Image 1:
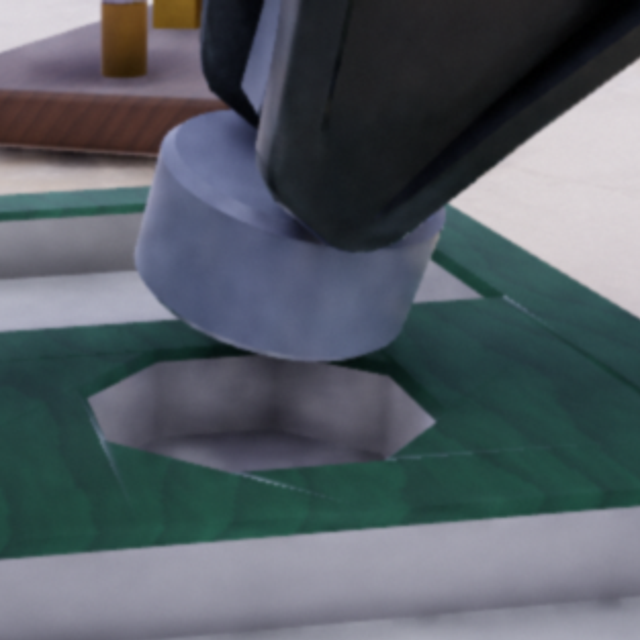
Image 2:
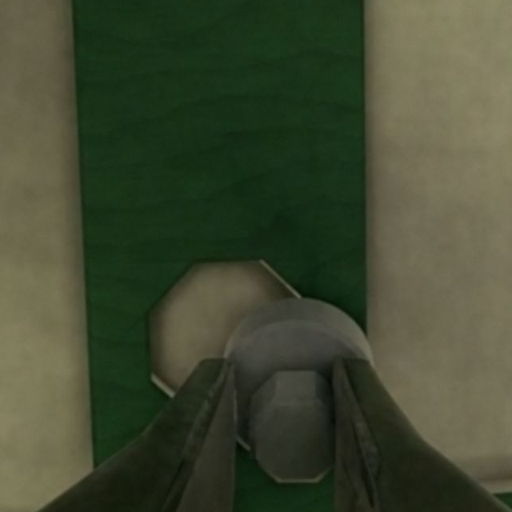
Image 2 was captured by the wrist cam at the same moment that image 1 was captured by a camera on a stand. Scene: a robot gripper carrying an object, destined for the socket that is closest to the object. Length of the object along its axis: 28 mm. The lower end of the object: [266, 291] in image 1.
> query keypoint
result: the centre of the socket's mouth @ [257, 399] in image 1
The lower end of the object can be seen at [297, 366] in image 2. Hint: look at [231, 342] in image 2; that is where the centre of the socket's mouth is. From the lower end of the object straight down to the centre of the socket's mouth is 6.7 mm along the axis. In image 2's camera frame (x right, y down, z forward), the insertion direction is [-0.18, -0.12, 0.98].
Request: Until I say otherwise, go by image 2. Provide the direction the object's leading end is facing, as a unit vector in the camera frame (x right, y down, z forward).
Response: [0.06, -0.30, 0.95]
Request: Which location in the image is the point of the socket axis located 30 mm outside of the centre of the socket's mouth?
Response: [264, 383]
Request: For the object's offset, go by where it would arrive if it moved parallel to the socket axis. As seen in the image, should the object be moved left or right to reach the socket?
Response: Left
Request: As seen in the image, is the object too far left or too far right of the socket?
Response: Too far right
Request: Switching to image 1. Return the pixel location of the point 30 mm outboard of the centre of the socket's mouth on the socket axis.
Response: [274, 48]
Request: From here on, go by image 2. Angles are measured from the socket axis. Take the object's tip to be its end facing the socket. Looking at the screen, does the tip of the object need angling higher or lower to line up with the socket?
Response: Lower
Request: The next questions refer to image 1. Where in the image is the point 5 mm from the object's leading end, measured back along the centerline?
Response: [281, 244]
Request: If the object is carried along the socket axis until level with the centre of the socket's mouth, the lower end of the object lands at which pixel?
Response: [263, 359]
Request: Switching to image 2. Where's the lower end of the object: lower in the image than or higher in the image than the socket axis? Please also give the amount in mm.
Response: 3.2 mm lower
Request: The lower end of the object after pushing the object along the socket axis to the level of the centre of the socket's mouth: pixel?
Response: [289, 358]
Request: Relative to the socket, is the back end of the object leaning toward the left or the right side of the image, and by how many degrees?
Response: Toward the left side, 13 degrees
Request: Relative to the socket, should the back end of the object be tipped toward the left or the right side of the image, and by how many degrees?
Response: Toward the right side, 13 degrees
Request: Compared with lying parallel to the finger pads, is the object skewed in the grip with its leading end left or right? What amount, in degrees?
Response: 1 deg left
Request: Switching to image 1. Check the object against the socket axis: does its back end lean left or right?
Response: right
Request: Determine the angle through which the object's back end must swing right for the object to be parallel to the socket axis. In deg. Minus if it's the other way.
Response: -14
